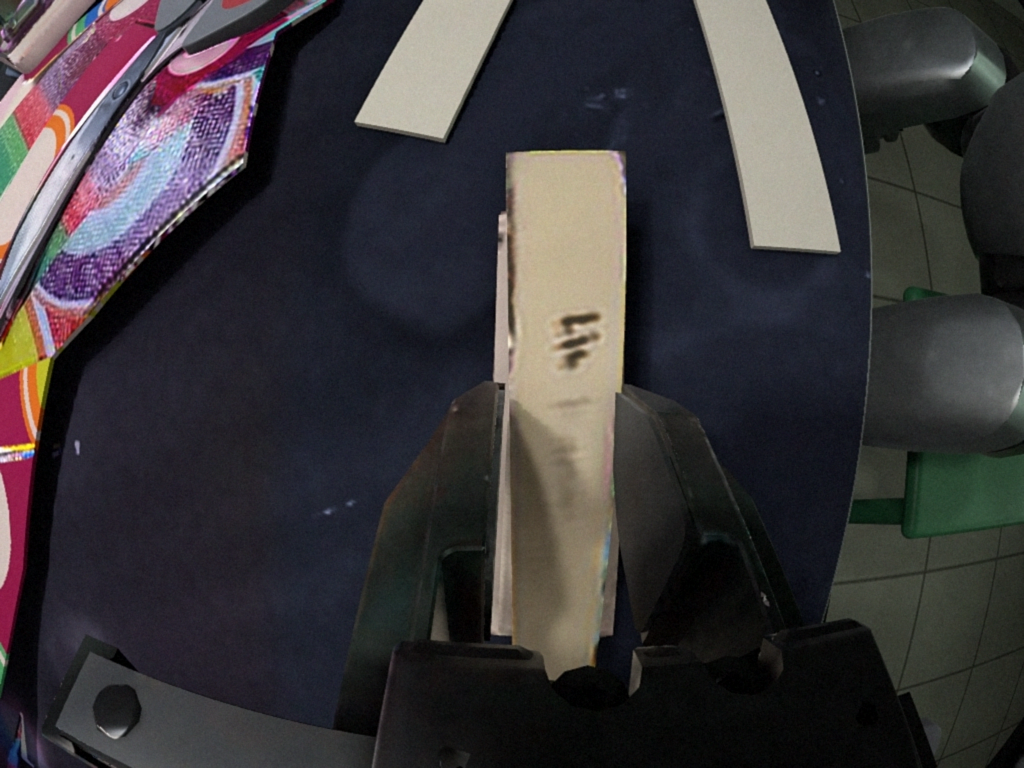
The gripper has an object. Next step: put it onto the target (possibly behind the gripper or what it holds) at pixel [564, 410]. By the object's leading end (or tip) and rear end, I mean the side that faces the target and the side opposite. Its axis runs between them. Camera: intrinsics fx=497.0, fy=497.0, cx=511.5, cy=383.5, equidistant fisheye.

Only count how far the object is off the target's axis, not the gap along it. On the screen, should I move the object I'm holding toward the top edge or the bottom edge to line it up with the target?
top

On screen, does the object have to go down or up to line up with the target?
Up

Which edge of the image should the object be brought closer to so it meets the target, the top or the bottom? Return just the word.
top

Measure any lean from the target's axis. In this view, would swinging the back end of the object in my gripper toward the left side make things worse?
No

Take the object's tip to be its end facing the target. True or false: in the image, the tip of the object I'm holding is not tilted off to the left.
False

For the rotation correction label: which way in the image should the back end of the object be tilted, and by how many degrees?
Left, 3°

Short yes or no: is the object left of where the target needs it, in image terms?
Yes
